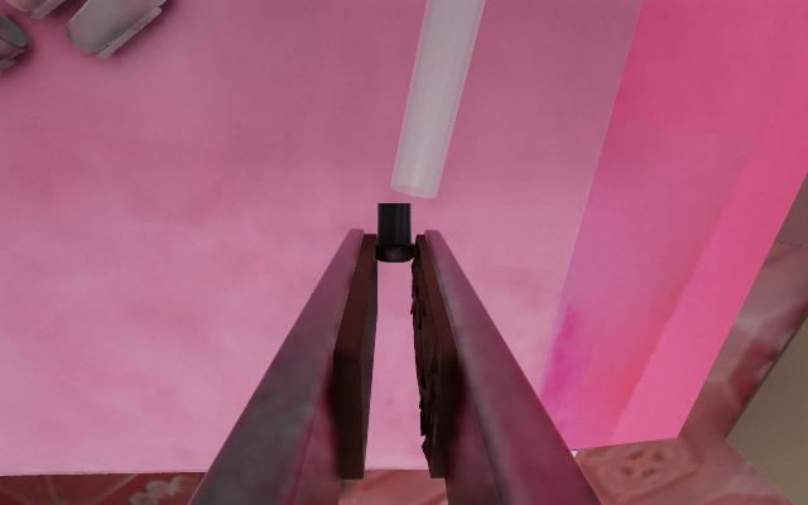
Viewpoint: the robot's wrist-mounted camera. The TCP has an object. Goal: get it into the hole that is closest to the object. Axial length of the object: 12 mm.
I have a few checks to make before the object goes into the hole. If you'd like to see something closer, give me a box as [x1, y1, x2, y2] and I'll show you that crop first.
[360, 150, 490, 280]
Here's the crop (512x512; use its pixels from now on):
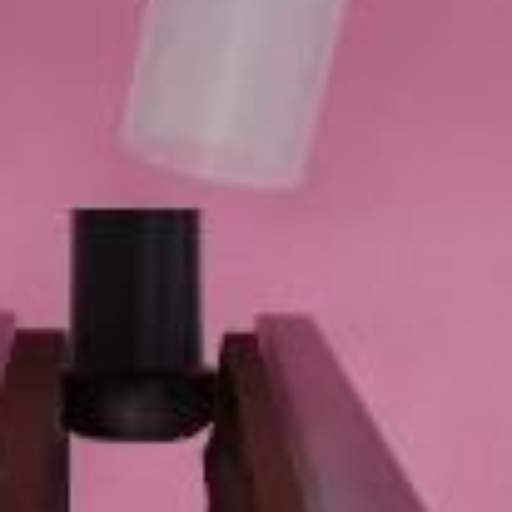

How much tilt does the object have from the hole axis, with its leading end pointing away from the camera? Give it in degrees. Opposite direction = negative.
+14

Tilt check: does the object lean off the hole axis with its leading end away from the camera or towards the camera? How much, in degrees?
Away, 14°

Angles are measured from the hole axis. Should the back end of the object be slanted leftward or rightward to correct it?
It should be slanted leftward.

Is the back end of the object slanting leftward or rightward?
It slants rightward.

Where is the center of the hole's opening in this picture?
(210, 159)

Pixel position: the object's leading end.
(135, 208)

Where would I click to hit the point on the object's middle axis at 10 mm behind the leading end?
(136, 395)

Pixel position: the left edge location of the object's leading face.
(68, 208)

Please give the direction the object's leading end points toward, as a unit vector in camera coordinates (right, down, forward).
[0.00, -0.99, -0.15]

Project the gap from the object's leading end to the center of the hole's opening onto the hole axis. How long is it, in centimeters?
0.33 cm

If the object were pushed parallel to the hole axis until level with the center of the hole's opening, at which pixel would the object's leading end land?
(147, 147)
